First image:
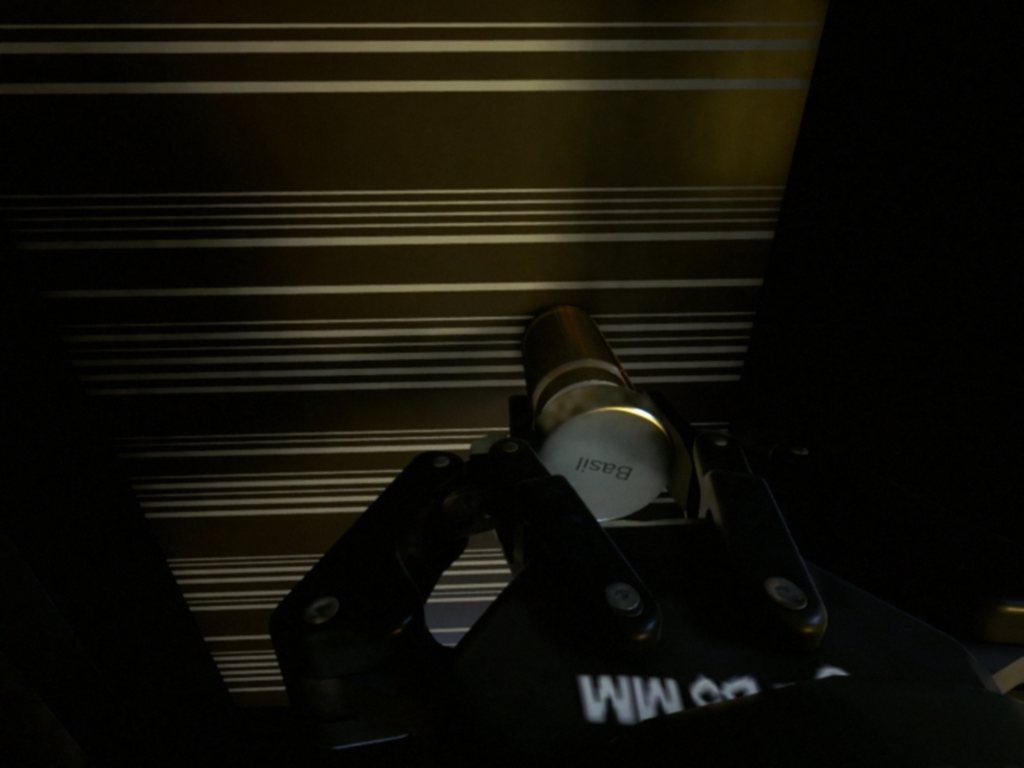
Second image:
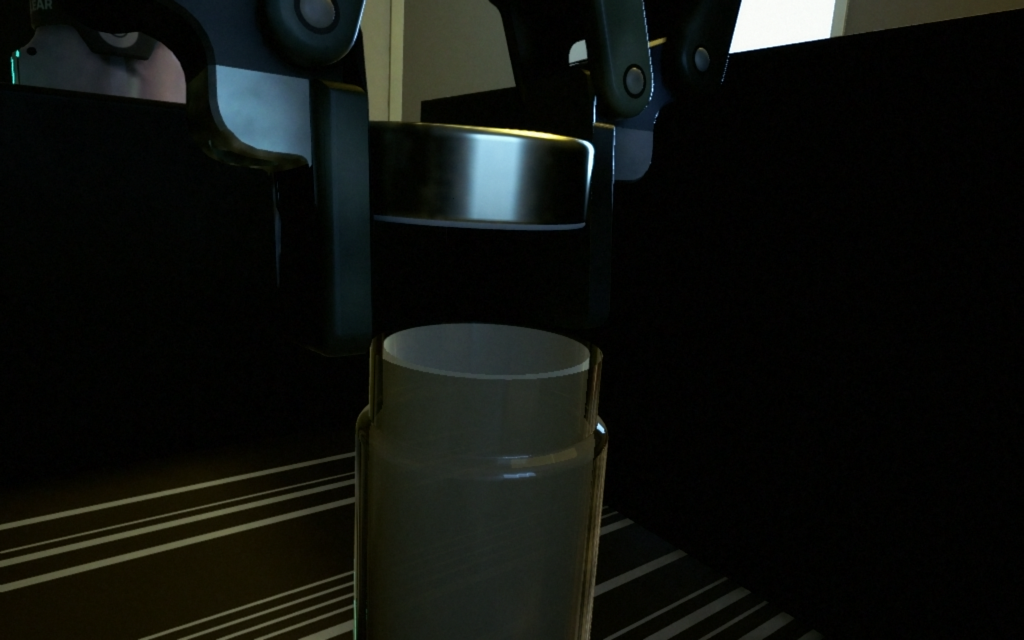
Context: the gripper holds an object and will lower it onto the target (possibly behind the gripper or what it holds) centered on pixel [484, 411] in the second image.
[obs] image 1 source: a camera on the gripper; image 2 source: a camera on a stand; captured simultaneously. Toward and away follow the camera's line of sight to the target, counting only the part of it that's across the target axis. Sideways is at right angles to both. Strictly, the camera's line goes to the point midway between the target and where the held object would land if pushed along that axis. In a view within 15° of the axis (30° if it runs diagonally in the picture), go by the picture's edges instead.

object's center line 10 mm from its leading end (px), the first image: (601, 461)
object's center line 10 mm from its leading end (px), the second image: (460, 157)
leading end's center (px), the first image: (595, 442)
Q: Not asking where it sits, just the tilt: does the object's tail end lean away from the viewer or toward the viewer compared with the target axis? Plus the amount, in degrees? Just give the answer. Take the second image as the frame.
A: toward, 1 degree
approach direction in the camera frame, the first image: [-0.03, -0.45, 0.89]
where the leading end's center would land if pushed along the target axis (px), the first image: (578, 395)
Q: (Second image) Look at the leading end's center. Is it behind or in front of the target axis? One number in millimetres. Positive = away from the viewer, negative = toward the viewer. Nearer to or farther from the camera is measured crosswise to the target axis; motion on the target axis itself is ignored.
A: 5
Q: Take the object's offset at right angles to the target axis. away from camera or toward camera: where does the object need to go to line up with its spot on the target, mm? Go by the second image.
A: toward camera, 5 mm
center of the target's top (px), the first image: (584, 411)
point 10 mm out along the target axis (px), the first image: (588, 424)
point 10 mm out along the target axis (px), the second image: (486, 356)
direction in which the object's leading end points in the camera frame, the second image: [-0.07, 0.97, 0.22]
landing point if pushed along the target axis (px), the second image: (449, 401)
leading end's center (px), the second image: (457, 216)
